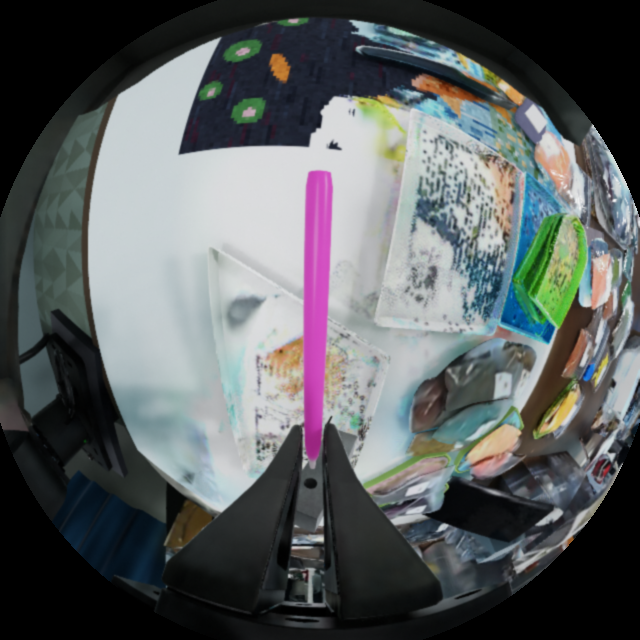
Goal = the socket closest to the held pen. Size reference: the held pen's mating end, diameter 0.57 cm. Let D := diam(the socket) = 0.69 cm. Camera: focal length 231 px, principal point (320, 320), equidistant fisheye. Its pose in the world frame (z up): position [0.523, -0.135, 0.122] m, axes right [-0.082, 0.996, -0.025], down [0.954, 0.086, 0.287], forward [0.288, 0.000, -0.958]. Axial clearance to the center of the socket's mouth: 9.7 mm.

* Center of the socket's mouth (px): (310, 483)
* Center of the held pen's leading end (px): (312, 466)
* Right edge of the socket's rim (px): (317, 484)
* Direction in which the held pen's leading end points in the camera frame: [-0.03, 0.92, 0.39]
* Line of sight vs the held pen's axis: 30.5°
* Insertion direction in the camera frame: [-0.08, 0.95, 0.29]
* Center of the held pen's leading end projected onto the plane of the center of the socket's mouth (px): (311, 476)
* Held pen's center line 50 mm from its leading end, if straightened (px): (321, 387)
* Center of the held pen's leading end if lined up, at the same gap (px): (311, 473)
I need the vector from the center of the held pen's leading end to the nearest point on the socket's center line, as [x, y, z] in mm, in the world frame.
[0.0, -0.2, 4.3]
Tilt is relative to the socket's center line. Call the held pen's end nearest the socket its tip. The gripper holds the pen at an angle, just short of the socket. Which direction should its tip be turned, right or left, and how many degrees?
Left, 2.6 degrees
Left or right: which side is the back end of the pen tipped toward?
Left
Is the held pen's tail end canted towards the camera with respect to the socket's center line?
Yes
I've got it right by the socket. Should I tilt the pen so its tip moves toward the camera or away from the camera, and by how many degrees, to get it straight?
Tip toward the camera, 6.5°
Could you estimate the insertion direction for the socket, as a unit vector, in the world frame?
[1.00, 0.00, 0.00]
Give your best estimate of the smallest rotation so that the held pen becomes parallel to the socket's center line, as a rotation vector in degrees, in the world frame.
[0, -6, -3]
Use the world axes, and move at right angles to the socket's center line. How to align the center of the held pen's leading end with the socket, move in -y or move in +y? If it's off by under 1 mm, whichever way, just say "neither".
neither
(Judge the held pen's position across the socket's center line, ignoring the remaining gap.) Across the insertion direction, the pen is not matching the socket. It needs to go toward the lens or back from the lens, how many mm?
Toward the lens, 4 mm.
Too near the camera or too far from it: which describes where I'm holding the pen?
Too far from it.
